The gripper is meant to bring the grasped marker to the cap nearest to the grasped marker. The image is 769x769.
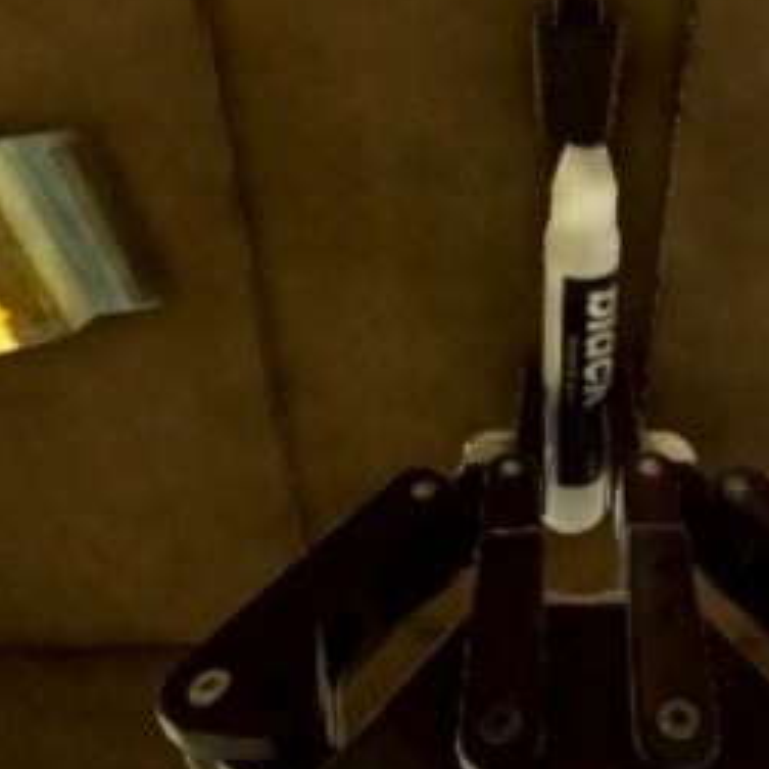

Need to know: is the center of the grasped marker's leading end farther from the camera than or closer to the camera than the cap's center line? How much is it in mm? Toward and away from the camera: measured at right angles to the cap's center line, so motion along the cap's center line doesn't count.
Hard to tell from this view: probably between 3.0 mm closer and 7.0 mm farther. I'd look again from closer, or from another side.
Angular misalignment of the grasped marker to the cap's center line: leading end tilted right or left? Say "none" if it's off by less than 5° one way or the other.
none
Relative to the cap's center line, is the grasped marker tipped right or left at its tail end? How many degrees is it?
0°
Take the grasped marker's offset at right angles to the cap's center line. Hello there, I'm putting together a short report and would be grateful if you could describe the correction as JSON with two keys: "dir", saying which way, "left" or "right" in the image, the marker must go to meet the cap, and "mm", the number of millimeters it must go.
{"dir": "left", "mm": 2.7}
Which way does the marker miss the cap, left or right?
right
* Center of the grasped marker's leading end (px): [586, 143]
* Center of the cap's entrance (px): [574, 132]
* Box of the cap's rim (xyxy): [540, 122, 608, 142]
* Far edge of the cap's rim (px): [575, 123]
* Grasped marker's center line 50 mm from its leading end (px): [578, 337]
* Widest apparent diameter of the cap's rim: 68 px
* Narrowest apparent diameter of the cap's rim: 19 px
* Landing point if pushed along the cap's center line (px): [586, 132]
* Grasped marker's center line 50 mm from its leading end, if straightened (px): [577, 338]
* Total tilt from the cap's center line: 1°
